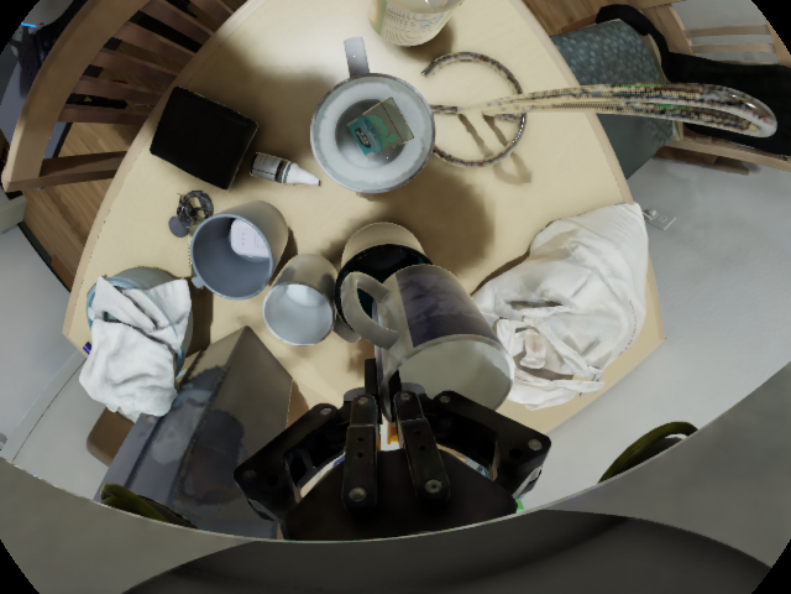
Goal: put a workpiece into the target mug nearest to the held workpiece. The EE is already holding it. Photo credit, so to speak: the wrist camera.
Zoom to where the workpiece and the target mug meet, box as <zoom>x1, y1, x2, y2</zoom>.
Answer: <zoom>260, 150, 570, 460</zoom>
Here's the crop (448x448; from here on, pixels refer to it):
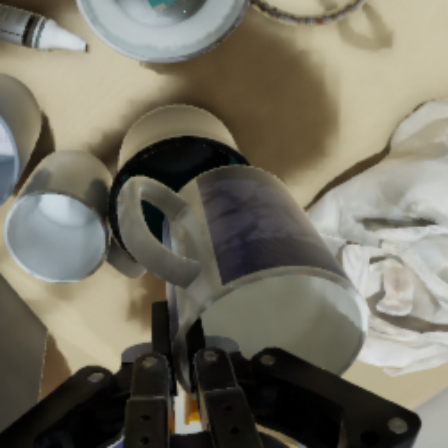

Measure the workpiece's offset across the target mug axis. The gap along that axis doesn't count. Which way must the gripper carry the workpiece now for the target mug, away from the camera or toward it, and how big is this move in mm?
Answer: Away from the camera, 12.9 mm.

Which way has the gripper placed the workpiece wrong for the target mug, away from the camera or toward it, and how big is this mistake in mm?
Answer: Toward the camera, 12.9 mm.
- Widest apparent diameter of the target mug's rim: 144 px
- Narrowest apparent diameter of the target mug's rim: 125 px
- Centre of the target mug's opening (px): (186, 212)
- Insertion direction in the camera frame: [-0.09, -0.48, 0.87]

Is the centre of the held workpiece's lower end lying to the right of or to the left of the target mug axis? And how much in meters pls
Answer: 0.0236 m right

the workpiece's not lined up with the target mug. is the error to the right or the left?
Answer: to the right
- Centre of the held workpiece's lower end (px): (231, 229)
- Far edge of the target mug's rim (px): (201, 269)
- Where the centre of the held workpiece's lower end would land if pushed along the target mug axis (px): (218, 186)
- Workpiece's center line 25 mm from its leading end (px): (240, 254)
